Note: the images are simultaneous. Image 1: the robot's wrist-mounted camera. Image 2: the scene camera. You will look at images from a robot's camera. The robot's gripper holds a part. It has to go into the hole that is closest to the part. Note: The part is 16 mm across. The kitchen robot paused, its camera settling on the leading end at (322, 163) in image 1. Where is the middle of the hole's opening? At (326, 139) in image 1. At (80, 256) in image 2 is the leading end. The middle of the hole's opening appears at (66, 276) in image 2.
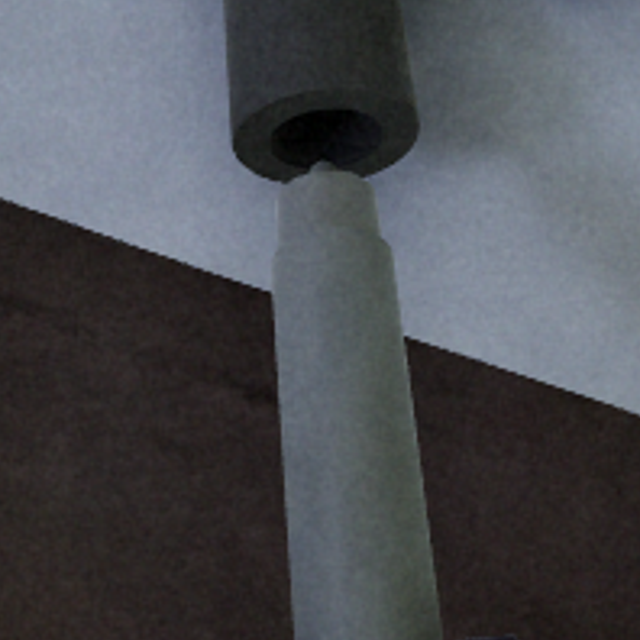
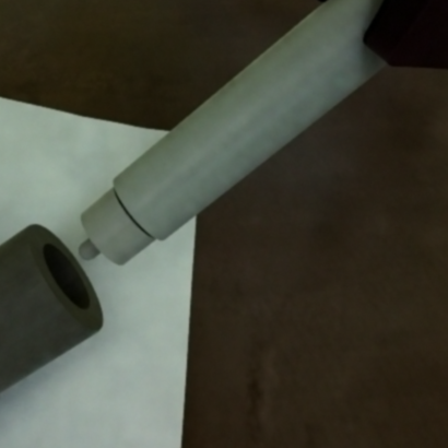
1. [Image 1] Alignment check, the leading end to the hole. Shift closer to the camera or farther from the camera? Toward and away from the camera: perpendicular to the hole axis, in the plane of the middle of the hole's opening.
farther
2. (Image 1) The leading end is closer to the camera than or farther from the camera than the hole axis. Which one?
closer
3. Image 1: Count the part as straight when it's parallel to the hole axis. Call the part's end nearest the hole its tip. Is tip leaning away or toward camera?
away
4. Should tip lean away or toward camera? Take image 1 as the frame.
toward
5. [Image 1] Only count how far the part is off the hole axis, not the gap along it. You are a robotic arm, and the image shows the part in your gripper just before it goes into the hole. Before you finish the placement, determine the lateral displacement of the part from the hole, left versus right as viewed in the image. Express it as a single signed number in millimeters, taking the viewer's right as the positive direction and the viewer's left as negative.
-0.9 mm
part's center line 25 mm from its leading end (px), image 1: (337, 321)
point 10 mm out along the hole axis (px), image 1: (333, 201)
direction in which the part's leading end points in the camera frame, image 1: [-0.10, -0.74, 0.67]
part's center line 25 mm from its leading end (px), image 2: (173, 182)
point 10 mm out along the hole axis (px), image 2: (104, 251)
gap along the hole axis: 6.0 mm
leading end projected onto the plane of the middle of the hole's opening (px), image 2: (58, 271)
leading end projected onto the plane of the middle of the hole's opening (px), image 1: (319, 127)
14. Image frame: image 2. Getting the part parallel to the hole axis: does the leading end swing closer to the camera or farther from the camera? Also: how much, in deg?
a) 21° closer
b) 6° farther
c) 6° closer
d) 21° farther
c
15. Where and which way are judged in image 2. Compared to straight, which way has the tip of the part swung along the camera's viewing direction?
Away from the camera
